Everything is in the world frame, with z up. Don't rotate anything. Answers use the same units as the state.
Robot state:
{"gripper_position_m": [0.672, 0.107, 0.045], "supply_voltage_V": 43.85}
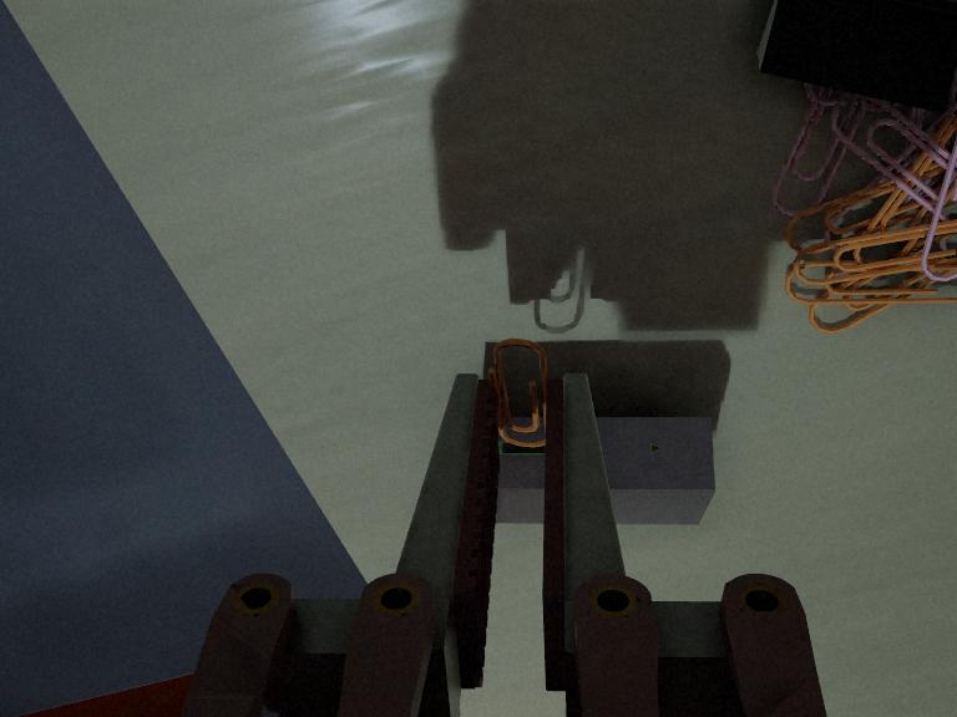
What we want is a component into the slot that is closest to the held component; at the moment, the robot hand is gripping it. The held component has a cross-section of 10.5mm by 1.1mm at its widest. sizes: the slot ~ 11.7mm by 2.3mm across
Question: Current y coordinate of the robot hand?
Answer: 0.107 m
